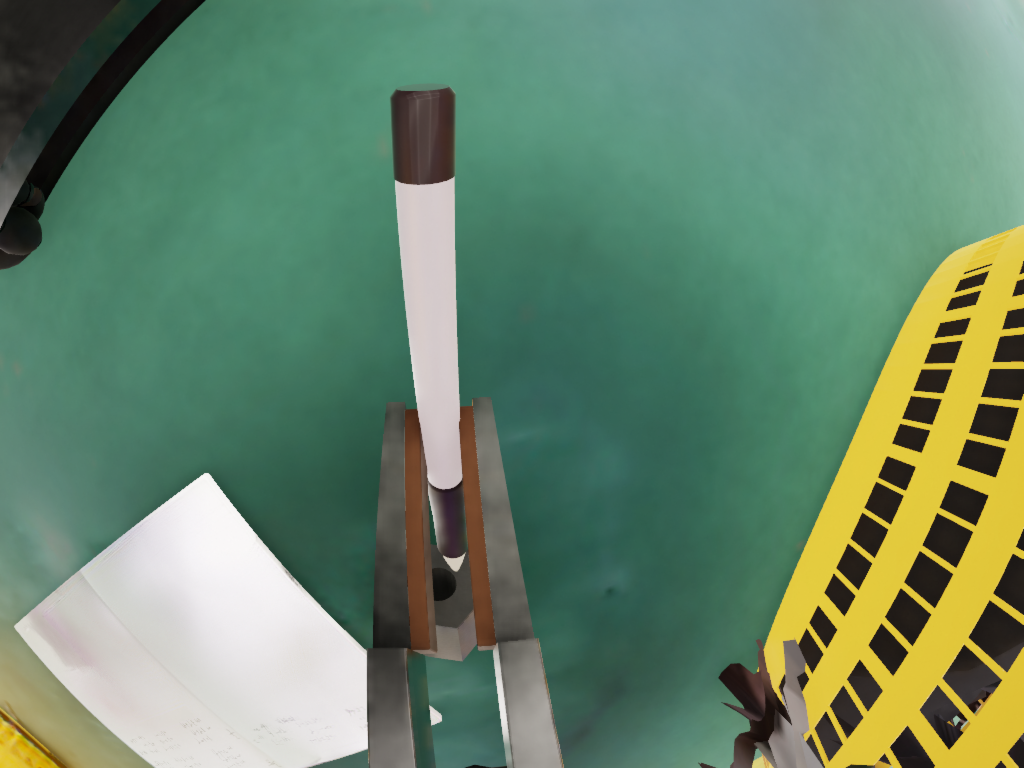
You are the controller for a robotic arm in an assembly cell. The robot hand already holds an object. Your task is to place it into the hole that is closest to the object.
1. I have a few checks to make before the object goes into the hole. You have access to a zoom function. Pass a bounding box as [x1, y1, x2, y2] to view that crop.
[390, 500, 510, 620]
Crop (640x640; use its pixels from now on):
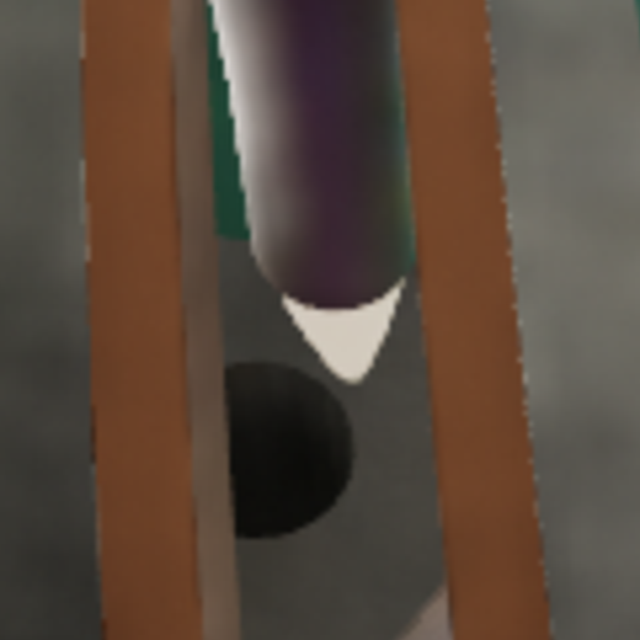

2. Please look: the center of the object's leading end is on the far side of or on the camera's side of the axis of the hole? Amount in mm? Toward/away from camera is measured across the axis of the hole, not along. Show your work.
Leading end at [352, 380], hole at [256, 448]
Gap along the axis ≈ 1.9 mm
Pushed straight in, it lands at [354, 392]
Its miss has a component of 44.2 px away from the camera
Scale that way ≈ 14.52 px/mm
Offset = 44.2 / 14.52 = 3.0 mm
Final answer: Far side, 3.0 mm

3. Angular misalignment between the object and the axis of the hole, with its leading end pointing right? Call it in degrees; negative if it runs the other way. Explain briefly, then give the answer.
Leading end at [352, 380]
30 mm back along its center line: [326, 162]
If it were straight, that would be at [331, 159]
The difference has a component of 6.0 px left
At about 19.2 px/mm, that's 6.0 / 19.2 = 0.3 mm
Its rear end leans asin(0.3 / 30) = 1° that way, so its leading end points right
Final answer: +1
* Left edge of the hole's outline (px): [159, 459]
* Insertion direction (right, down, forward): [-0.06, 0.72, 0.69]
